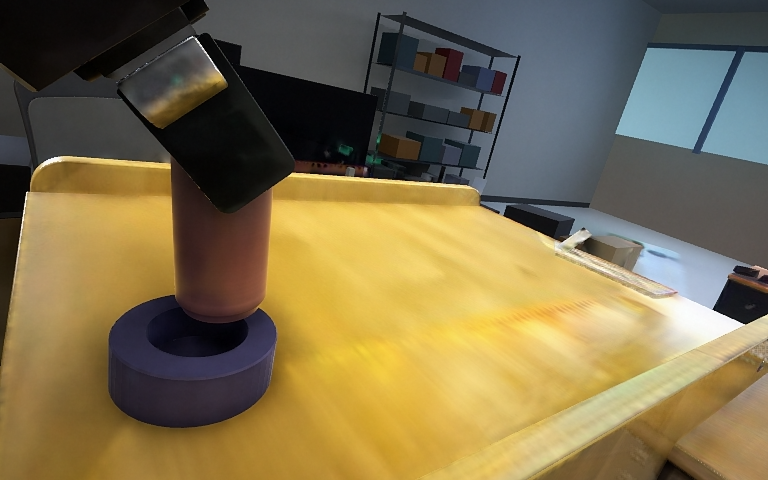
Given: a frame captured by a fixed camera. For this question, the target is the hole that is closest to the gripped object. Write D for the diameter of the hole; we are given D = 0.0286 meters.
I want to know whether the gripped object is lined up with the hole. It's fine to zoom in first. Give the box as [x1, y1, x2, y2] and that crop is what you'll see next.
[70, 170, 330, 430]
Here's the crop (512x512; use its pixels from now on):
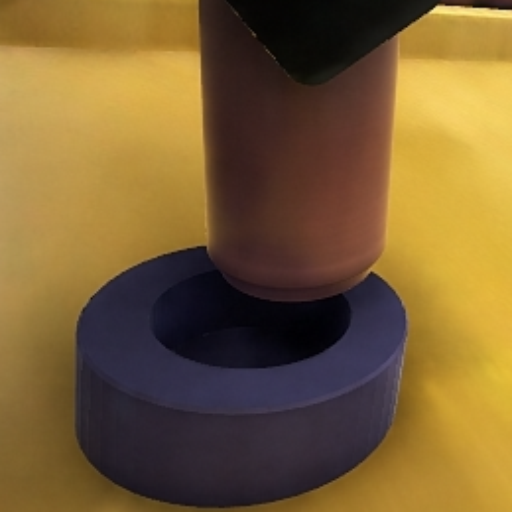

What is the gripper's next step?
Tilt the gripped object's tail end 4 degrees right and 4 degrees farther from the camera, pivoting on its leading end. Move the gripped object 5.8 mm left and 9.6 mm closer to the camera. Then slide it straight in.

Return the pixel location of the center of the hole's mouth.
[255, 312]

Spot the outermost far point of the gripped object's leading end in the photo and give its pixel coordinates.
[301, 220]

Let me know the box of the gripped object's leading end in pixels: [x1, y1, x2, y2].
[216, 221, 377, 304]

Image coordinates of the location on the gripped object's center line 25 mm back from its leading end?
[301, 121]

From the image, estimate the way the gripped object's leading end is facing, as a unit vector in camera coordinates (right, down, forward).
[-0.17, 0.90, 0.40]

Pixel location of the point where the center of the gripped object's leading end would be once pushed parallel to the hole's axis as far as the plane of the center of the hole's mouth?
[297, 281]

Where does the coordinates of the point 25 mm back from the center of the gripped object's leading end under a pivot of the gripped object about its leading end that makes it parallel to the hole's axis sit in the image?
[314, 118]
